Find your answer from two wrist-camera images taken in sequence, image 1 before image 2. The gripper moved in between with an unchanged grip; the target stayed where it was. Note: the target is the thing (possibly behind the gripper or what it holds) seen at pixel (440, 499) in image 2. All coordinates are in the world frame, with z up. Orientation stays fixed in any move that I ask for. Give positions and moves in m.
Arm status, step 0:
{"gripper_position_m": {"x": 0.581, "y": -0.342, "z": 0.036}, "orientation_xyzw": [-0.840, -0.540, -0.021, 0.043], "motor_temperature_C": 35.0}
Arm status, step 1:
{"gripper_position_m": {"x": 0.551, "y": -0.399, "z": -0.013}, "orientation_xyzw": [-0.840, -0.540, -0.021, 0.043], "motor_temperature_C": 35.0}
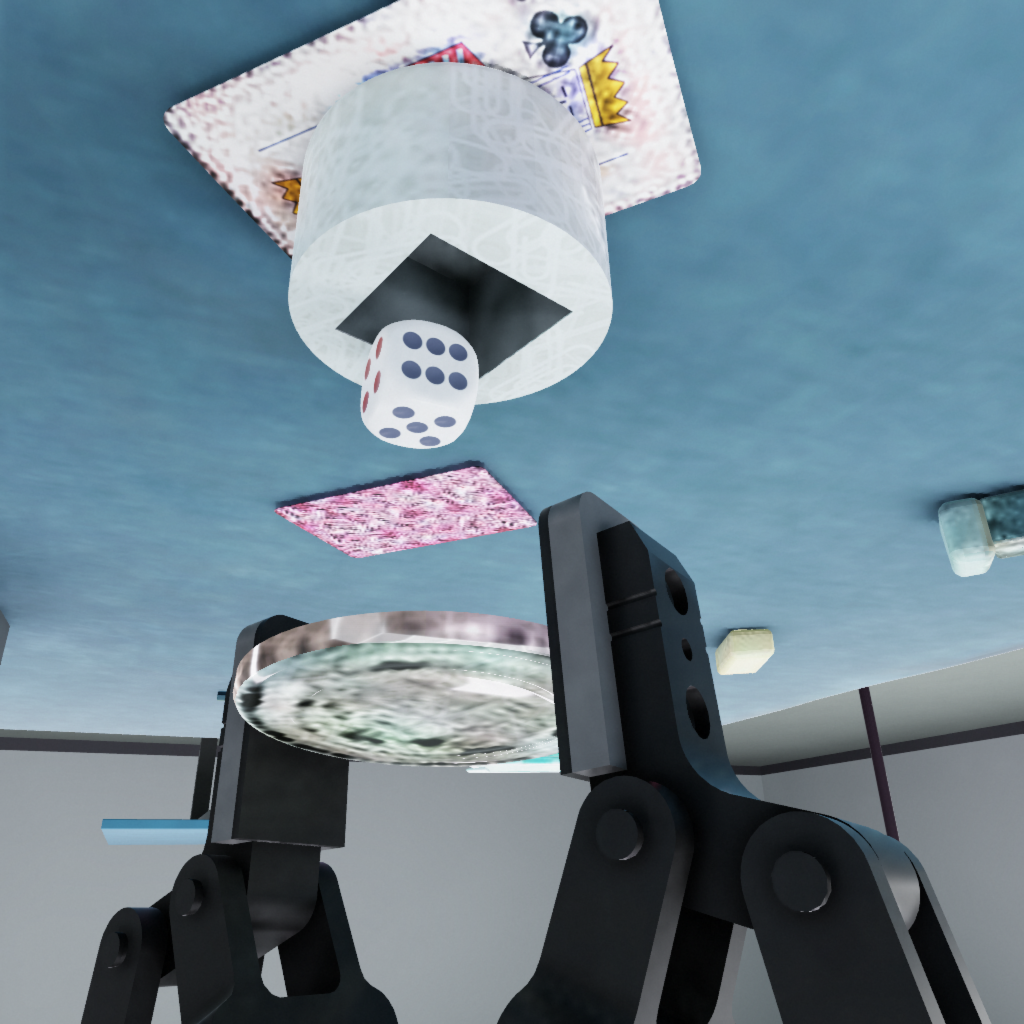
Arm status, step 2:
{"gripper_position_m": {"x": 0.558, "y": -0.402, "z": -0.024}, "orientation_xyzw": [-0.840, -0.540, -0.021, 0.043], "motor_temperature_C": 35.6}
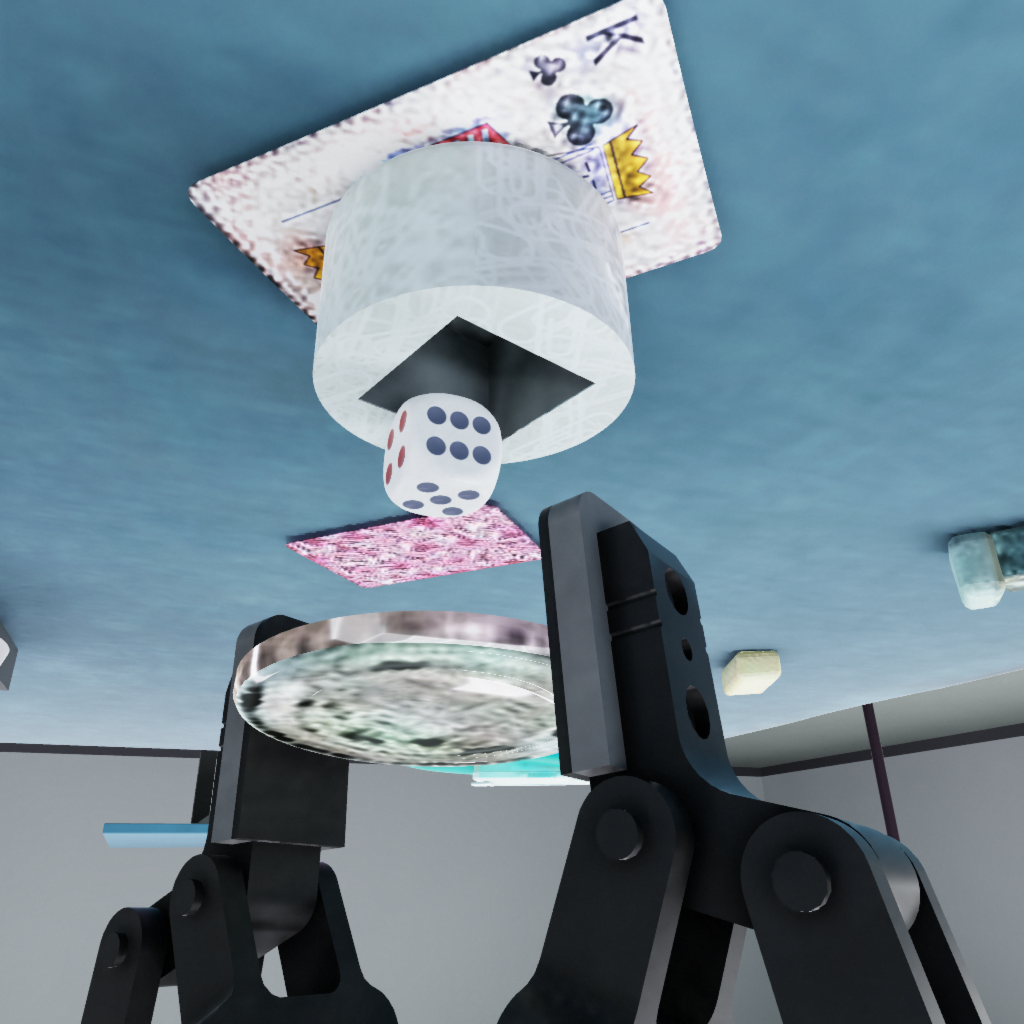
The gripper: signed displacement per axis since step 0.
{"x": -0.023, "y": -0.060, "z": -0.060}
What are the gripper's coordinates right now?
{"x": 0.558, "y": -0.402, "z": -0.024}
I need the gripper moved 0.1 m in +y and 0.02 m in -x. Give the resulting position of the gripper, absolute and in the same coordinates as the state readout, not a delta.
{"x": 0.538, "y": -0.302, "z": -0.024}
